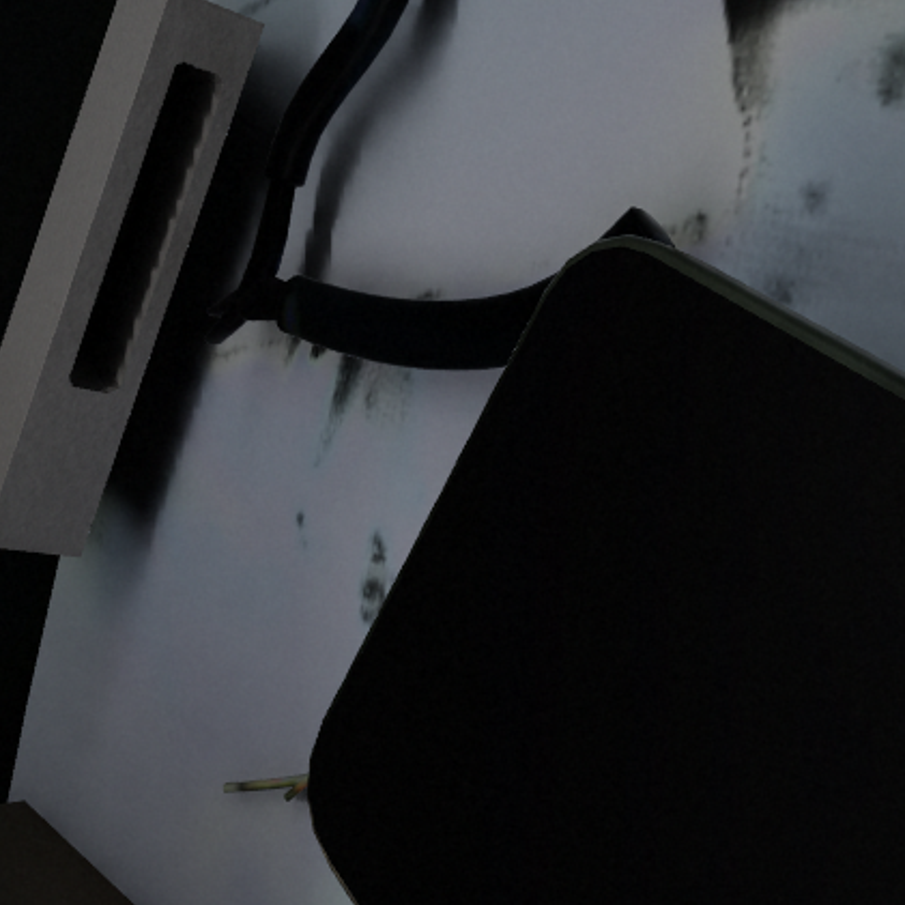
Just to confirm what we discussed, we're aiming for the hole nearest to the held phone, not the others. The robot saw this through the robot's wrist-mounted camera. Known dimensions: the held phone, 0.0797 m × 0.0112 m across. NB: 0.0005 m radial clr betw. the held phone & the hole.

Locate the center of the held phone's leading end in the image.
x=453, y=514
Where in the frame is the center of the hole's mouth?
x=146, y=231
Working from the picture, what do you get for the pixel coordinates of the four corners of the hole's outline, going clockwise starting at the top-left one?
x=177, y=59, x=227, y=77, x=117, y=395, x=66, y=385
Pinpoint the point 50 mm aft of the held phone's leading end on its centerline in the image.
x=796, y=843
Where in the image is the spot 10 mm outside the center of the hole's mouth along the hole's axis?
x=156, y=240
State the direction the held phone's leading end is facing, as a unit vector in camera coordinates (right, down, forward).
[-0.60, -0.41, 0.68]
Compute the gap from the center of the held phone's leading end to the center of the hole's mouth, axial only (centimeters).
15.43 cm
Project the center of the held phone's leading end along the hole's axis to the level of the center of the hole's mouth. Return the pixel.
x=154, y=235
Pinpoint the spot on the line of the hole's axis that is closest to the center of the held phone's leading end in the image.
x=441, y=507
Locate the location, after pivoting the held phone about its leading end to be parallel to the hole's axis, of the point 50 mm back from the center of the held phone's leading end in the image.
x=745, y=785
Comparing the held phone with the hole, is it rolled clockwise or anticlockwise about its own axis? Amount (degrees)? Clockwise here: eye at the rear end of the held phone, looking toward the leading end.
Clockwise, 3 degrees
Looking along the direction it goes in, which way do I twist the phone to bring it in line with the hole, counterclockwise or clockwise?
Twist it 3° counterclockwise.
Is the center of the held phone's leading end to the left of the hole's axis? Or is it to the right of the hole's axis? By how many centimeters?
Right, 0.16 cm
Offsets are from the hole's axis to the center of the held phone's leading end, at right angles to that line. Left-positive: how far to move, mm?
1.6 mm
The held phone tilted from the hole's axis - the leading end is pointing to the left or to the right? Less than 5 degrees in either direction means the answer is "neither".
Left
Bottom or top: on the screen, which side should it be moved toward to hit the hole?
top
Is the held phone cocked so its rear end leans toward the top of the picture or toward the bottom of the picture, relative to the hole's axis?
Down
